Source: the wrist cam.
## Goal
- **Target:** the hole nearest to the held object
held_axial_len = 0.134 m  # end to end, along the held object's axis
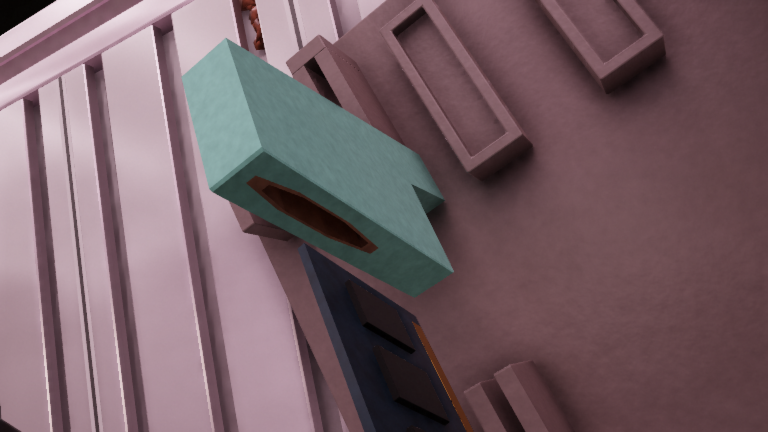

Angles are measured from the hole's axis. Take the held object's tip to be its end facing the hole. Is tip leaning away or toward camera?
away

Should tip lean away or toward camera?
toward

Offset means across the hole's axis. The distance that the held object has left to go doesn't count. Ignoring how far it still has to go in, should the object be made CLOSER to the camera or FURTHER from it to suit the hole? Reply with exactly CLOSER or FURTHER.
FURTHER

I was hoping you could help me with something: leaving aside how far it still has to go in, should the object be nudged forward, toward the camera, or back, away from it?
back

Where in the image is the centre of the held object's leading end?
(361, 285)

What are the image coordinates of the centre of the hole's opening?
(320, 219)

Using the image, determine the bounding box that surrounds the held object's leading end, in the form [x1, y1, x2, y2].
[297, 242, 415, 320]

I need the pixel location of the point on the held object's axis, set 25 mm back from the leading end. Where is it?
(419, 412)

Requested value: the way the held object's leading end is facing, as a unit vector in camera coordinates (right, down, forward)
[-0.34, -0.62, 0.71]

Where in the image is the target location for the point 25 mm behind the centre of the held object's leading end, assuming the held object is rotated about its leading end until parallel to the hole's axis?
(416, 428)

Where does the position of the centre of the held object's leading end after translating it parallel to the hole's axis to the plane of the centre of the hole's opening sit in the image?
(326, 193)
